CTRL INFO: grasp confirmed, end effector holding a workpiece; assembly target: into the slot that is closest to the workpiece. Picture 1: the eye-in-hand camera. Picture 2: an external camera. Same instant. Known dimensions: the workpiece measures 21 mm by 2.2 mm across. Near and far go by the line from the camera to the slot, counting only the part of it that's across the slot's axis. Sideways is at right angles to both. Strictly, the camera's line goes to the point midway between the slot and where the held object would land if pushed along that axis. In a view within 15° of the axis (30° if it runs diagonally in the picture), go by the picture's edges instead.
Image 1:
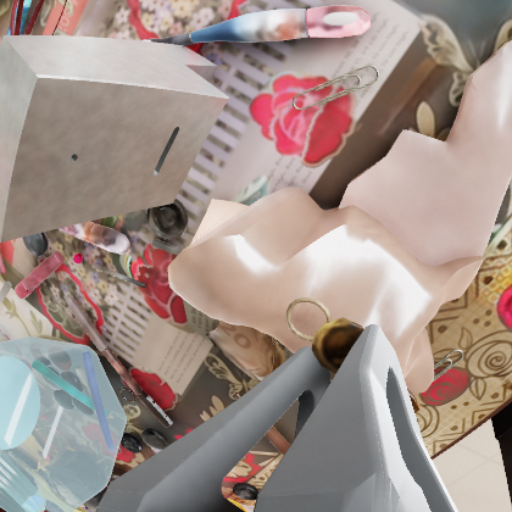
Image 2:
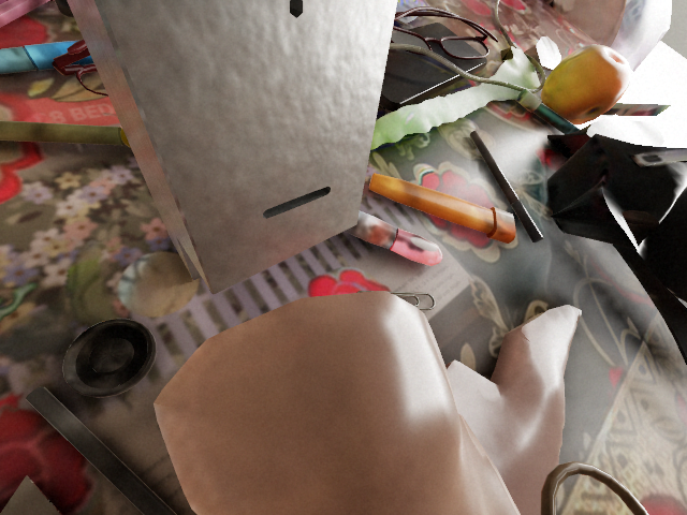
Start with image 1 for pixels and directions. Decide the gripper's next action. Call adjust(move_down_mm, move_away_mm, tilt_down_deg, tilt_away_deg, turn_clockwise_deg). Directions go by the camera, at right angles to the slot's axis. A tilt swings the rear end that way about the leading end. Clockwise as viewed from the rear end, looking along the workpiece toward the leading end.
adjust(-9.2, 0.2, 1, -4, 0)
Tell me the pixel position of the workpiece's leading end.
(290, 303)
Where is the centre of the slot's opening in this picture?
(165, 151)
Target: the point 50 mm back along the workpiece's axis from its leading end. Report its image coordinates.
(406, 401)
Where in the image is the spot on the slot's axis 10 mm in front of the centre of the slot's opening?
(182, 166)
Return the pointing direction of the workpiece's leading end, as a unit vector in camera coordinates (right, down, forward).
[-0.76, -0.65, 0.09]
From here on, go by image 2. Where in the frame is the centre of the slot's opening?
(299, 201)
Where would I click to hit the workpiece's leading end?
(548, 475)
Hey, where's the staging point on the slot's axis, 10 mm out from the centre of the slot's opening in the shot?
(320, 222)
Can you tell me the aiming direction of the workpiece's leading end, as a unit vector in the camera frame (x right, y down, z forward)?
[-0.61, -0.67, 0.42]
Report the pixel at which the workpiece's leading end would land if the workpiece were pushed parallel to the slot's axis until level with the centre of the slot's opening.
(272, 196)
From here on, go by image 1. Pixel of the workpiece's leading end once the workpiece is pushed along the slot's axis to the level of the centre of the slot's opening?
(148, 169)
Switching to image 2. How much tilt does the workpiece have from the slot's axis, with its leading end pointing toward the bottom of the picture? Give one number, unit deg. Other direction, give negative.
-3
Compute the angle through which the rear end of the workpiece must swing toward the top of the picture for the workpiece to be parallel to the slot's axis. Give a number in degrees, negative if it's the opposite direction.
3
